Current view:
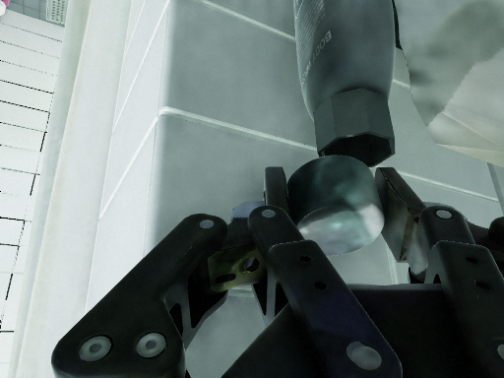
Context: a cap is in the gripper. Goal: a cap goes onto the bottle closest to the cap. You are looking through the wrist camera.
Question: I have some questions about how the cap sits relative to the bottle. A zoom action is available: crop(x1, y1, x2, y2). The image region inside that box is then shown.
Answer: crop(220, 80, 450, 310)
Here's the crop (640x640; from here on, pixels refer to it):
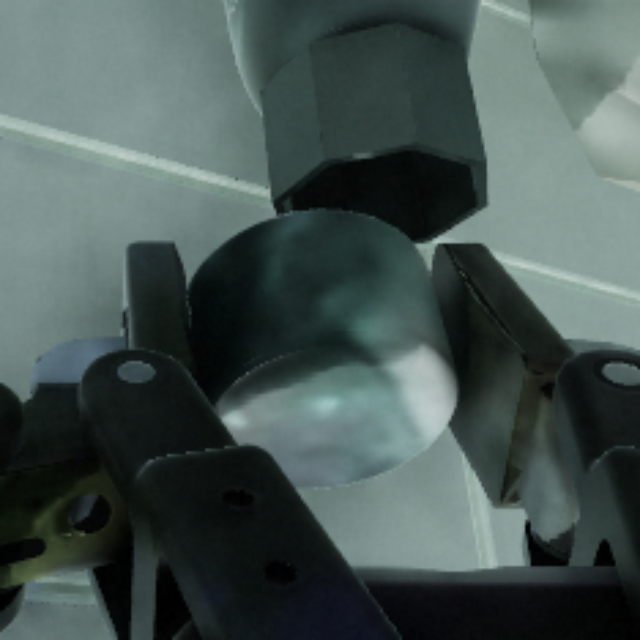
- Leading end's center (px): [302, 292]
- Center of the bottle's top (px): [382, 204]
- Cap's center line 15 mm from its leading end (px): [318, 372]
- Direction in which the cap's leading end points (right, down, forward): [-0.01, -0.75, 0.66]
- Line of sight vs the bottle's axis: 62 deg
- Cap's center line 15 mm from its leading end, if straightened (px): [313, 387]
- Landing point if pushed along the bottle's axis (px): [296, 238]
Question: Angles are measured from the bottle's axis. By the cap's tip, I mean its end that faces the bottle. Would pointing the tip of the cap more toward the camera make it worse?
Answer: No
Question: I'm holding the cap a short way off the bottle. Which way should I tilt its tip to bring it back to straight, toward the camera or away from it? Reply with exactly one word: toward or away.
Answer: toward
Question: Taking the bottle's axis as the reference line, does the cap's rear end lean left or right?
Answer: Right
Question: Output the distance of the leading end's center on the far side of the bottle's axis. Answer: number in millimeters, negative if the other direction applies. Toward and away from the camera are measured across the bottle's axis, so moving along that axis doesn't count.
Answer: 6.8
